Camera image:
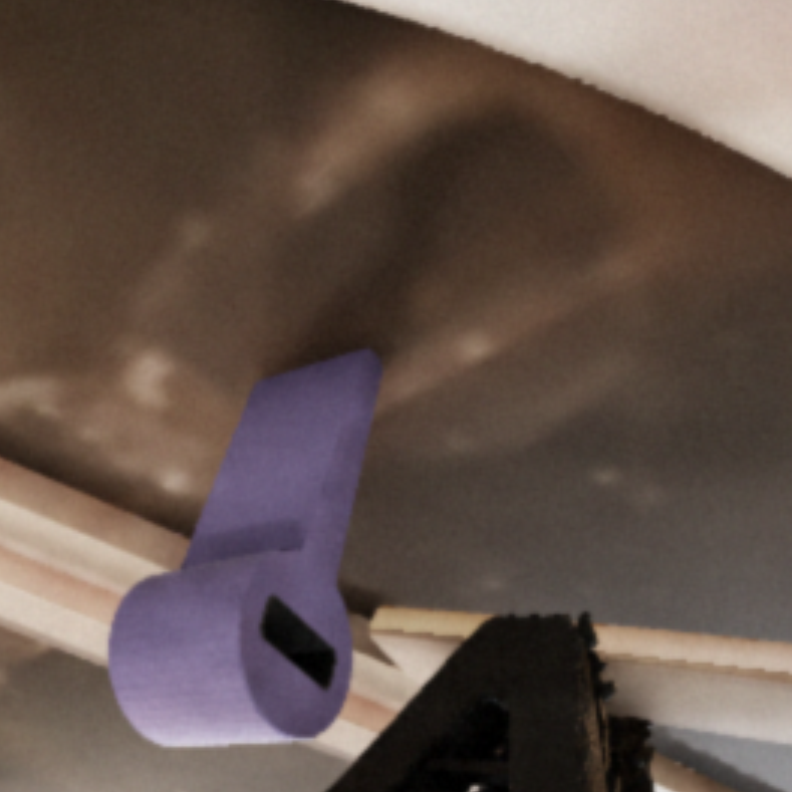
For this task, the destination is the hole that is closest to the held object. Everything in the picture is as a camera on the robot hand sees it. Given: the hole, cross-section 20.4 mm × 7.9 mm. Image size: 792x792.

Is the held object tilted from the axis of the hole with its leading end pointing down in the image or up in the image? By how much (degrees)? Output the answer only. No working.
Up, 9 degrees
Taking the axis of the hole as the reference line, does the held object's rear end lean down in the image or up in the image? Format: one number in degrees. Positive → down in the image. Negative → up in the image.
9
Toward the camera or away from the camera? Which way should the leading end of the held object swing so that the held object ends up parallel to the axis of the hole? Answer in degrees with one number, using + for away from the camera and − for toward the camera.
-10
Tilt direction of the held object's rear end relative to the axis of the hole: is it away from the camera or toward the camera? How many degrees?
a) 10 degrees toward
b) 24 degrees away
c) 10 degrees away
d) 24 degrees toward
a
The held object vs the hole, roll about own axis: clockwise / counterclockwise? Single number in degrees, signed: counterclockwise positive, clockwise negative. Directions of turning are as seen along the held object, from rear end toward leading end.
-3
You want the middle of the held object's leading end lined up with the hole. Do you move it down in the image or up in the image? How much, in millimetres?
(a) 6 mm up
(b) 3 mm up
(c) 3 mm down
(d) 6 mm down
b
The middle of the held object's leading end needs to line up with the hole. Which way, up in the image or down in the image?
Up
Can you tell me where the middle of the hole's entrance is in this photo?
(300, 643)
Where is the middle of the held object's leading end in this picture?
(403, 648)
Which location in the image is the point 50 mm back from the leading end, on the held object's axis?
(695, 683)
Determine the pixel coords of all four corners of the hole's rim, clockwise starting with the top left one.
(272, 594), (336, 652), (326, 690), (260, 634)
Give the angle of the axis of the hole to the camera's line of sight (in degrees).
54 degrees
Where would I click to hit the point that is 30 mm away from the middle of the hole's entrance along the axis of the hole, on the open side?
(453, 626)
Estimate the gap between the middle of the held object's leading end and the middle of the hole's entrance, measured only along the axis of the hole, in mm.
22 mm
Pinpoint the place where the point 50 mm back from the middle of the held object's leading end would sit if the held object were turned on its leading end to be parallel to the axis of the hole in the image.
(712, 619)
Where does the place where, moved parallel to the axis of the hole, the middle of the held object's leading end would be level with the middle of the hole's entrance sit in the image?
(295, 660)
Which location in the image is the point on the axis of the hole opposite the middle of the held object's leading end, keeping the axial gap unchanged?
(407, 631)
